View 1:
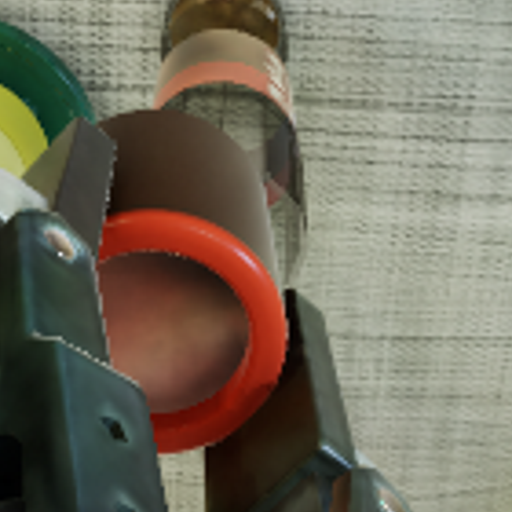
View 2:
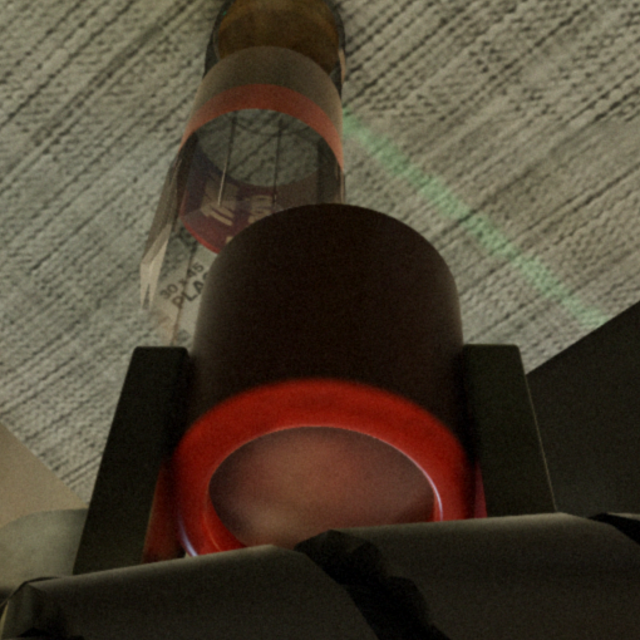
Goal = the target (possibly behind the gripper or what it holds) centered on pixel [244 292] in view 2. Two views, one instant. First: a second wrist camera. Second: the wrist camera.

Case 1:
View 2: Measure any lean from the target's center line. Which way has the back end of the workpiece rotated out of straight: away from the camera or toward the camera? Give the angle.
Away from the camera, 4°
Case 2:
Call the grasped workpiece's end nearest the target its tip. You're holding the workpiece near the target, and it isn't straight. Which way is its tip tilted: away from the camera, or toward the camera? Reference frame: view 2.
toward
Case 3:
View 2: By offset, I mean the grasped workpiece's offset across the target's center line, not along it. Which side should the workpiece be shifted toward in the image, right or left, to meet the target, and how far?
Left, 13.0 mm
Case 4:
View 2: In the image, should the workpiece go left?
Yes
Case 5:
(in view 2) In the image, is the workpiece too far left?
No
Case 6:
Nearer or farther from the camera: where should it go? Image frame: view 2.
farther
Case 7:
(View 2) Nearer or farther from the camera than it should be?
nearer
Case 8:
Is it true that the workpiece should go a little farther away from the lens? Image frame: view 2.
Yes
